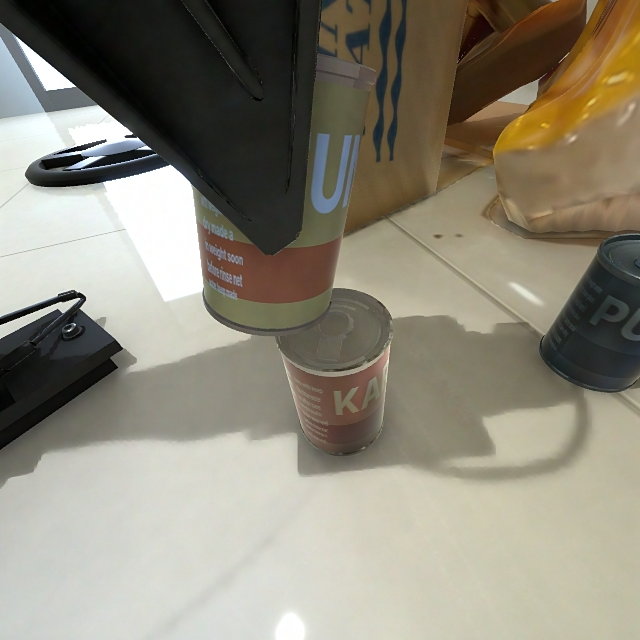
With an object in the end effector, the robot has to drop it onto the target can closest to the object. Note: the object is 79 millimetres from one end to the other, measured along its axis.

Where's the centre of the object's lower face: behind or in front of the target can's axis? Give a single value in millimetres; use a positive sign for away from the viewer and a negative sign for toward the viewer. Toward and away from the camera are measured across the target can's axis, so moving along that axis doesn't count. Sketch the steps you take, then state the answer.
Leading end at (269, 295), target can at (333, 323)
Gap along the axis ≈ 16.0 mm
Pushed straight on, it lands at (276, 322)
Its miss has a component of 10.9 px away from the viewer
Scale that way ≈ 1.49 px/mm
Offset = 10.9 / 1.49 = 7.3 mm
Answer: +7.3

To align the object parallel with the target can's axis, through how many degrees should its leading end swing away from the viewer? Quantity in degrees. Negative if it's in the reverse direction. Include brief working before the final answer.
If it were straight, the object would be seen about 53° from end-on
It's seen about 56° from end-on
Its rear end leans 56 - 53 = 3° away from the viewer, so its leading end points toward the viewer
Answer: +3

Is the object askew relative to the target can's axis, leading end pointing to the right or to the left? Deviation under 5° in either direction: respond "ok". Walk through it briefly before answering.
Leading end at (269, 295)
10 mm back along its center line: (270, 275)
If it were straight, that would be at (264, 276)
The difference has a component of 6.0 px to the right
At about 2.46 px/mm, that's 6.0 / 2.46 = 2.4 mm
Its rear end leans asin(2.4 / 10) = 14° that way, so its leading end points to the left
Answer: Left
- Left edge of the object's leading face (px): (203, 293)
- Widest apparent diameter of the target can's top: 119 px
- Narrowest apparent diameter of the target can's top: 84 px
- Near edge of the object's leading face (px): (272, 337)
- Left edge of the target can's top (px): (274, 333)
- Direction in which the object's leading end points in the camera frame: [-0.14, 0.78, 0.61]
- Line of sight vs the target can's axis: 46°
